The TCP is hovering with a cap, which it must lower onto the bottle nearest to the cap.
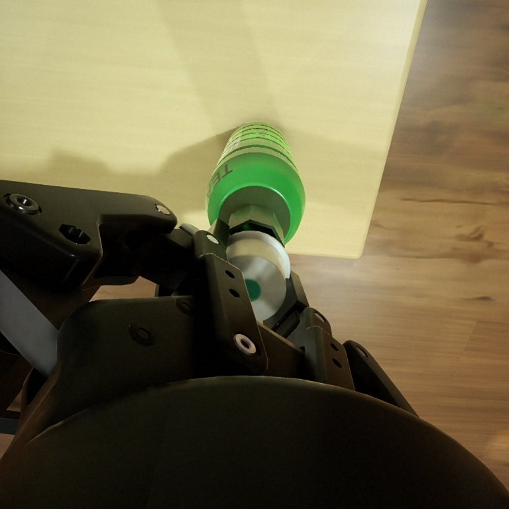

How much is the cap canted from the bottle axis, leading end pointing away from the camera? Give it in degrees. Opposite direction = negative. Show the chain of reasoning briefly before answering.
If it were straight, the cap would be seen about 30° from end-on
It's seen about 22° from end-on
Its back end leans 30 - 22 = 8° closer to the camera, so its leading end points farther from the camera
Final answer: +8

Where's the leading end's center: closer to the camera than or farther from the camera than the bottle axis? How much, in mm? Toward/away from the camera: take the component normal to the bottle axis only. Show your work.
Leading end at (250, 268), bottle at (252, 249)
Gap along the axis ≈ 4.9 mm
Pushed straight on, it lands at (251, 263)
Its miss has a component of 13.8 px farther from the camera
Scale that way ≈ 1.91 px/mm
Offset = 13.8 / 1.91 = 7.2 mm
Final answer: Farther, 7.2 mm
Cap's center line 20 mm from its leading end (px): (248, 286)
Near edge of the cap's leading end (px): (253, 229)
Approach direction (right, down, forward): [0.02, -0.46, 0.89]
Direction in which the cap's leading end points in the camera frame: [0.04, -0.34, 0.94]
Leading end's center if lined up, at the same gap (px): (252, 254)
